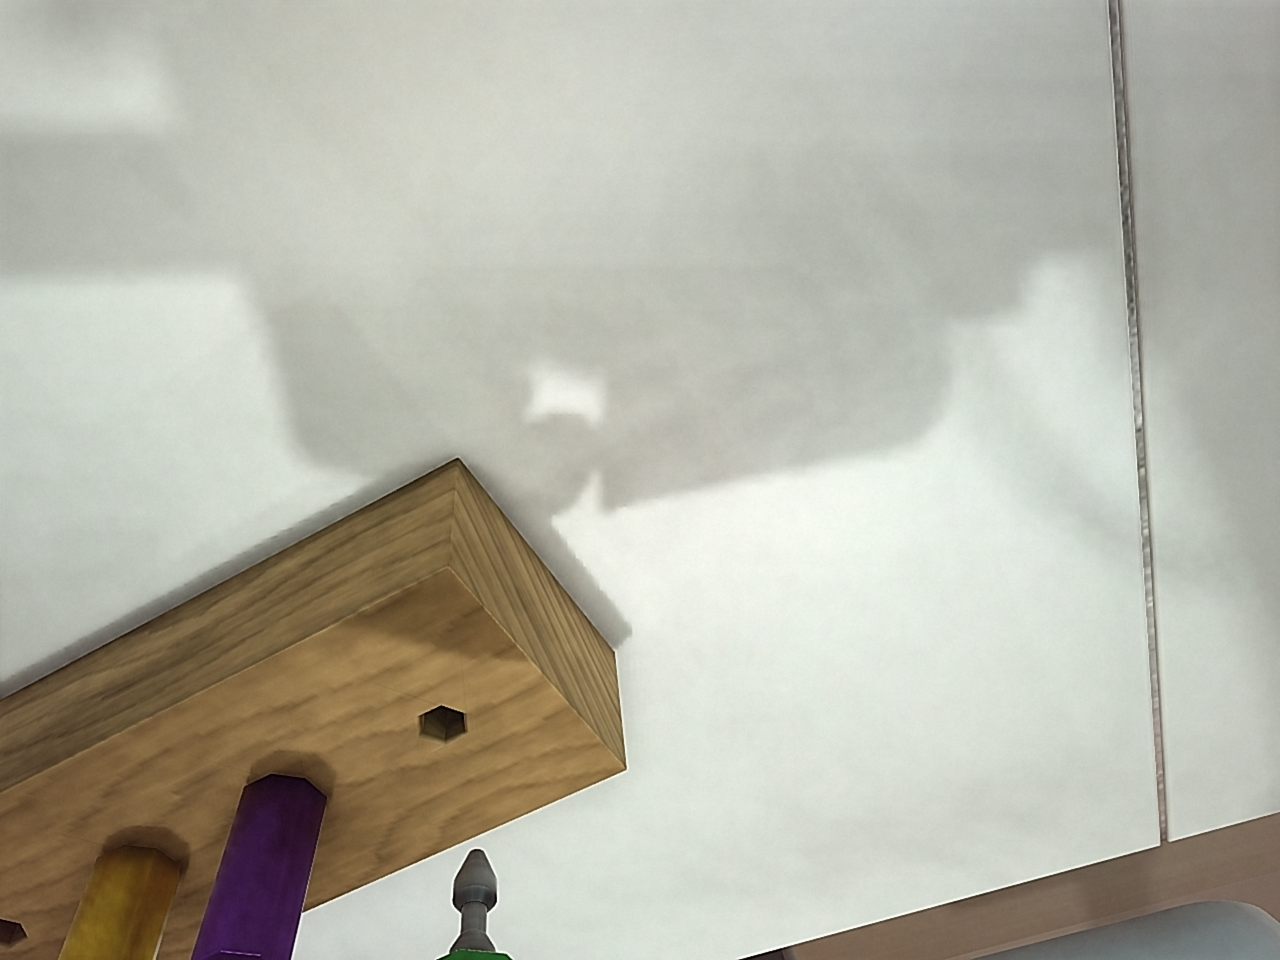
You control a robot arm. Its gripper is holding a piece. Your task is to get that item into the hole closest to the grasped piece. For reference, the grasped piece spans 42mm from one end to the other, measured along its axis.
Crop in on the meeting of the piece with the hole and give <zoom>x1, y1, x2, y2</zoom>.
<zoom>240, 450, 750, 960</zoom>
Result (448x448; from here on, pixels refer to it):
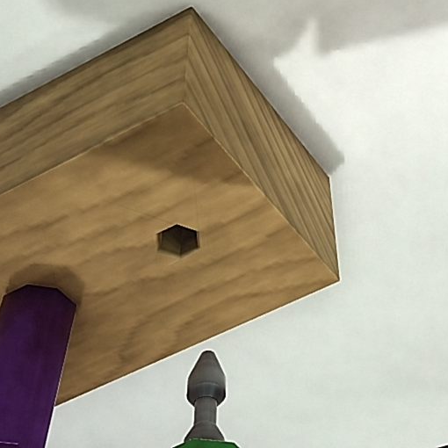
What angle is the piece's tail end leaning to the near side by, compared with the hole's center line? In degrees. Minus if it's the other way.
5
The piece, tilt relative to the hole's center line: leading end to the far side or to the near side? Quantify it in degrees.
5 deg to the far side
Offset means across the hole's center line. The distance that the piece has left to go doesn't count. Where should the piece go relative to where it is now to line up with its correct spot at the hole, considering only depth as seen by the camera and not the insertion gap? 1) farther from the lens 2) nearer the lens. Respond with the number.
1
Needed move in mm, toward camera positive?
-8.7 mm
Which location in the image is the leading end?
(208, 353)
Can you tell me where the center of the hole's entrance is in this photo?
(178, 241)
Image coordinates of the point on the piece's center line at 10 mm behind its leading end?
(205, 423)
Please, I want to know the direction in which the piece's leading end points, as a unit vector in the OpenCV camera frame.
[-0.10, -0.50, 0.86]
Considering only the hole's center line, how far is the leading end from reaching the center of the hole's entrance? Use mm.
26.1 mm
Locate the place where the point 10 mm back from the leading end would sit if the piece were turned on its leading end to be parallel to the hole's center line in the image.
(205, 427)
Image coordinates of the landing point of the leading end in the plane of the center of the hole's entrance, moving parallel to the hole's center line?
(214, 201)
